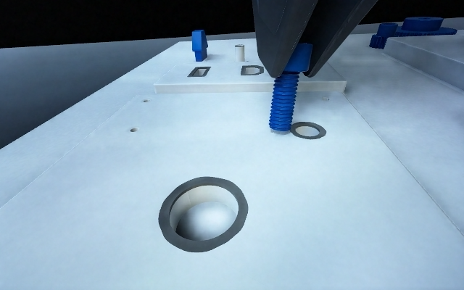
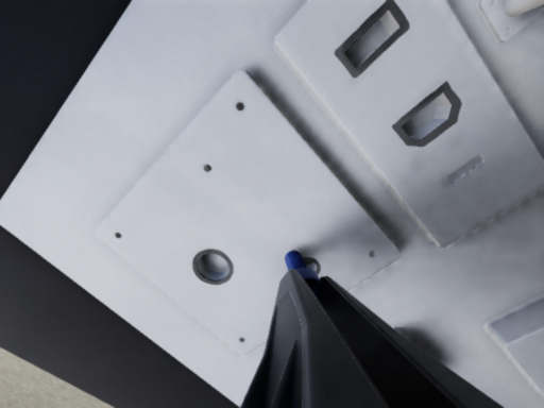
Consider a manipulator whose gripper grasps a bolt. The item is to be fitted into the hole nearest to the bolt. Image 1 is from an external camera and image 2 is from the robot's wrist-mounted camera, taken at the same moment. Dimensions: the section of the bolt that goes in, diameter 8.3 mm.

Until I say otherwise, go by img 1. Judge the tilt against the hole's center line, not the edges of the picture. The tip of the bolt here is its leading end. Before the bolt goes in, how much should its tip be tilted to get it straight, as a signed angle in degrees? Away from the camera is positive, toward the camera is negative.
+12.0°

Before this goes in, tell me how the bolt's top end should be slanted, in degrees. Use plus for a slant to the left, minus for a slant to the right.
+2.1°

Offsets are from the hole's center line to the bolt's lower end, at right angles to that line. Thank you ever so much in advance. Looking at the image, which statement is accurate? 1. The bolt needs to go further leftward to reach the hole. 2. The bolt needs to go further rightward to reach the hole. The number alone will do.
2

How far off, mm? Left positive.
10.1 mm

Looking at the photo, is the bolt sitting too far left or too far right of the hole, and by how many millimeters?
Too far left, 10.1 mm
